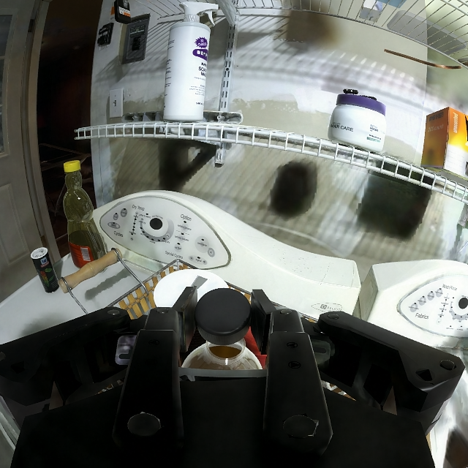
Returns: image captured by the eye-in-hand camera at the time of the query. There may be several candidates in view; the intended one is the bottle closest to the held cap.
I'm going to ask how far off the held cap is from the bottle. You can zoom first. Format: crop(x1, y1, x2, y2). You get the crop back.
crop(180, 290, 290, 400)
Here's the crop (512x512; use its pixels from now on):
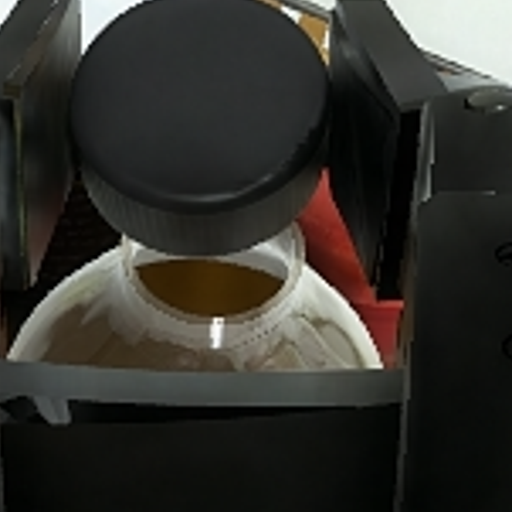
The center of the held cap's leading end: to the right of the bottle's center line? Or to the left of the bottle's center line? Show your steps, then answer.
Bottom at [203, 145], bottle at [212, 246]
Gap along the axis ≈ 27.8 mm
Pushed straight on, it lands at [188, 270]
Its miss has a component of 20.6 px left
Scale that way ≈ 7.2 px/mm
Offset = 20.6 / 7.2 = 2.9 mm
=> left
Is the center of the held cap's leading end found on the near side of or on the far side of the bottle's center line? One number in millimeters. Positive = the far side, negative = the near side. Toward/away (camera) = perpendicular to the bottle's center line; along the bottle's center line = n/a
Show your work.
Bottom at [203, 145], bottle at [212, 246]
Gap along the axis ≈ 27.8 mm
Pushed straight on, it lands at [188, 270]
Its miss has a component of 26.5 px to the near side
Scale that way ≈ 5.78 px/mm
Offset = 26.5 / 5.78 = 4.6 mm
=> -4.6
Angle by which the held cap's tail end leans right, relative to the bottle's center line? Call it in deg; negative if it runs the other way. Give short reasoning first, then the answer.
Bottom at [203, 145]
10 mm back along its center line: [202, 103]
If it were straight, that would be at [209, 90]
The difference has a component of 5.1 px left
At about 8.89 px/mm, that's 5.1 / 8.89 = 0.6 mm
Its tail end leans asin(0.6 / 10) = 3° that way, so its bottom points right
=> -3
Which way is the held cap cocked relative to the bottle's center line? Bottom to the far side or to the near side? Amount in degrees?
12° to the far side
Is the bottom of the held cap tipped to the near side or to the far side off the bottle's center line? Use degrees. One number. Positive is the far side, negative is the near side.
12
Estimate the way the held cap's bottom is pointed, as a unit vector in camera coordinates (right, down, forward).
[-0.03, 0.77, 0.64]
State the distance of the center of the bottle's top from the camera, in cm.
15.5 cm
